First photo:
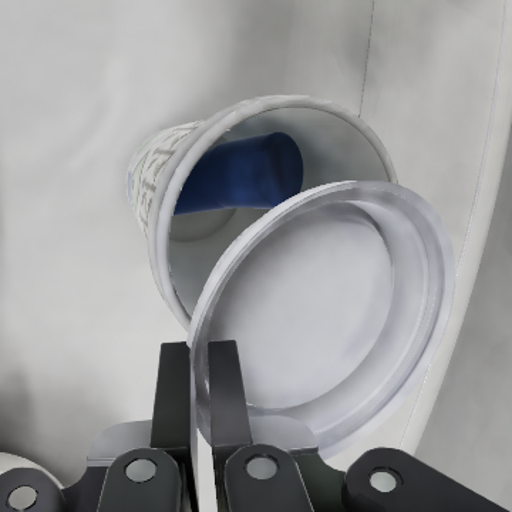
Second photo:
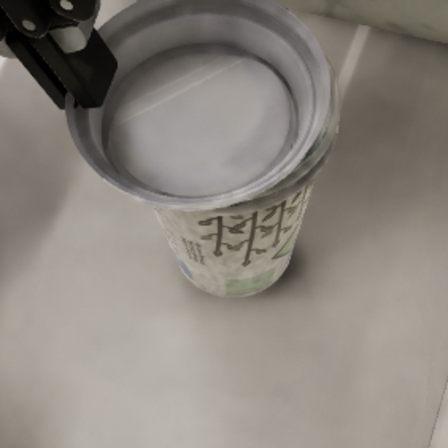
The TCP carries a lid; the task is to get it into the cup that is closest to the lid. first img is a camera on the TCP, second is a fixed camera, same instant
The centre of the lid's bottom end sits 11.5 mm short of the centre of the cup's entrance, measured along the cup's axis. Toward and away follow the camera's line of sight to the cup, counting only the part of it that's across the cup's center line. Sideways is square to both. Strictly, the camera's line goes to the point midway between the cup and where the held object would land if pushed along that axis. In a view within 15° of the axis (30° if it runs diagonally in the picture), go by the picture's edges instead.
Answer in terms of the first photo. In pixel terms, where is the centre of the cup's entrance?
(298, 240)
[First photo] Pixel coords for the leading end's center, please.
(306, 314)
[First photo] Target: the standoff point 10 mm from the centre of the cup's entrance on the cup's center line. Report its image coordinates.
(316, 250)
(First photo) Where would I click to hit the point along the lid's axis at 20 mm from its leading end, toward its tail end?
(345, 345)
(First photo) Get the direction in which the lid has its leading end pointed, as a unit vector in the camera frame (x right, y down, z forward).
[-0.47, -0.49, 0.73]
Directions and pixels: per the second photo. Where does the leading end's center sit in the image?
(198, 122)
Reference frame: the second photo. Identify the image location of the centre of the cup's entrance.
(222, 100)
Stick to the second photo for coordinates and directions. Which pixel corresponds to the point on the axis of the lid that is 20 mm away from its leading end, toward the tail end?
(194, 89)
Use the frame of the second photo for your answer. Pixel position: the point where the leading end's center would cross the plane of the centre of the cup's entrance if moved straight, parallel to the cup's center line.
(201, 140)
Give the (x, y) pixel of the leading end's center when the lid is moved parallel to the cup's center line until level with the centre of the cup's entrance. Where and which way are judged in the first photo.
(287, 299)
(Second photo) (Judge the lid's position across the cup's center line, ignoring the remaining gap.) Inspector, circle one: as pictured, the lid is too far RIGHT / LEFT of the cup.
Left
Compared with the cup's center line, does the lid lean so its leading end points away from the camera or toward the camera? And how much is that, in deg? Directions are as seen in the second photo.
away, 1°
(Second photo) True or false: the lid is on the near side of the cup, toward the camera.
True
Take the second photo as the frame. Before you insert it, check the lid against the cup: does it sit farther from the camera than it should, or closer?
Closer
